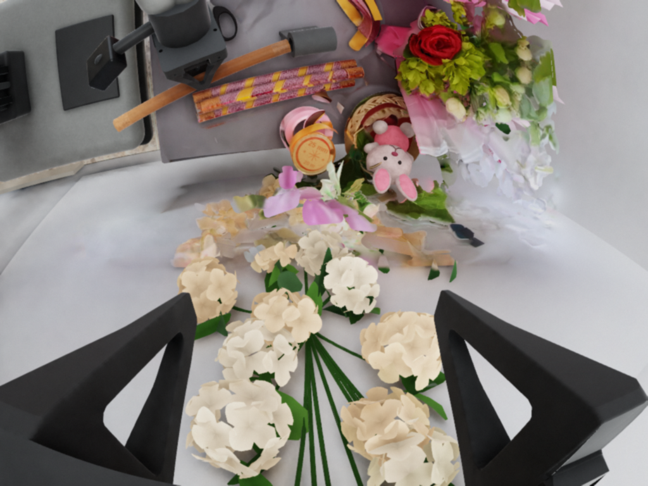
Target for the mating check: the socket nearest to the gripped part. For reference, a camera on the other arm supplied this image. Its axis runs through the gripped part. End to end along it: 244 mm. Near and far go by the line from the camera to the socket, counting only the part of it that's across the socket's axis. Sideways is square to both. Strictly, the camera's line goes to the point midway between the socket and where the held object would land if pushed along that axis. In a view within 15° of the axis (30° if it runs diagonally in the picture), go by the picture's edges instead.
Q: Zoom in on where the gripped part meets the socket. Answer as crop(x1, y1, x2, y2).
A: crop(220, 0, 320, 100)
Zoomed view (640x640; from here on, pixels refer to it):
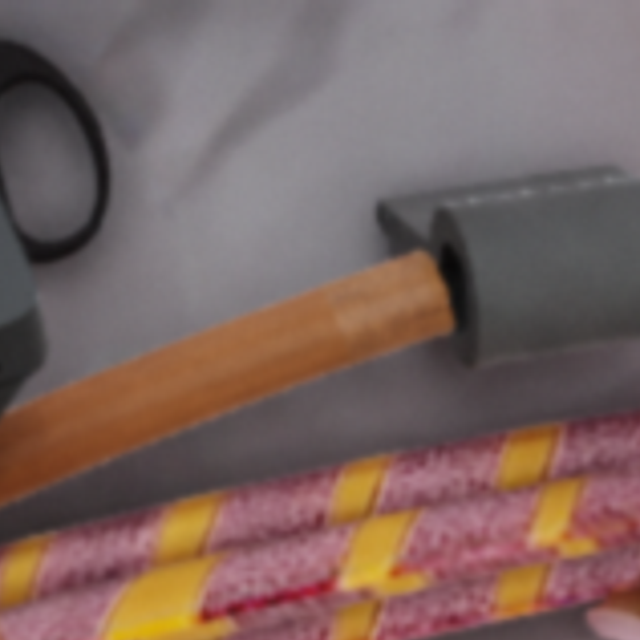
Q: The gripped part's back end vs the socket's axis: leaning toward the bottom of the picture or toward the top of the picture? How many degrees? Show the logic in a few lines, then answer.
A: Leading end at (439, 289)
50 mm back along its center line: (203, 376)
If it were straight, that would be at (192, 338)
The difference has a component of 38.8 px toward the bottom of the picture
At about 4.85 px/mm, that's 38.8 / 4.85 = 8.0 mm
Its back end leans asin(8.0 / 50) = 9° that way, so its leading end points toward the top of the picture
So: 9° down
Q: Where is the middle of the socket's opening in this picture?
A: (453, 287)
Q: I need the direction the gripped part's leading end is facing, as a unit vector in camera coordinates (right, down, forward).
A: [0.91, -0.41, 0.08]
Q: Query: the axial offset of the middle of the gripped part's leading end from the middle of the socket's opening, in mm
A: 4.2
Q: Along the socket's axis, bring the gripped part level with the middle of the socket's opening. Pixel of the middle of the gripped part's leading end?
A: (459, 285)
